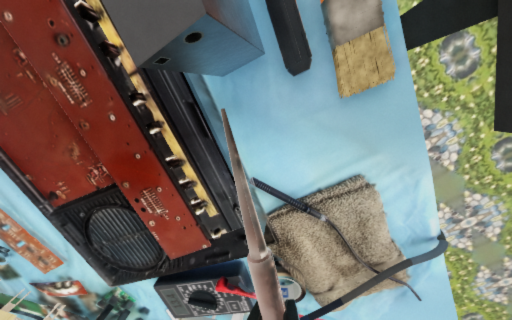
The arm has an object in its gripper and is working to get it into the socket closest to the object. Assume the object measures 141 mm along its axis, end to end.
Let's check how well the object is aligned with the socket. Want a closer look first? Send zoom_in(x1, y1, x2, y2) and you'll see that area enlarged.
zoom_in(90, 0, 300, 210)
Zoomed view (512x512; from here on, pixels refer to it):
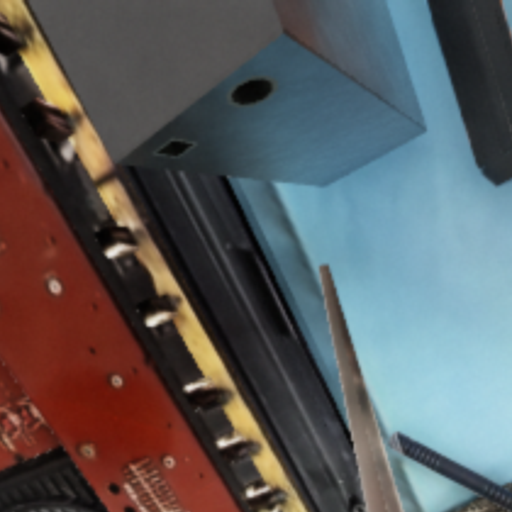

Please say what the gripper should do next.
Swing the object's rear end 9.0° to the right and 10.4° further from the camera, pivoting on its leading end. Move the object 2 mm nearer to the camera. Then slide it straight in.
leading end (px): (323, 265)
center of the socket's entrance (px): (252, 92)
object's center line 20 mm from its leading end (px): (349, 371)
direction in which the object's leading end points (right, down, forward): [-0.23, -0.97, -0.08]
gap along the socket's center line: 28 mm
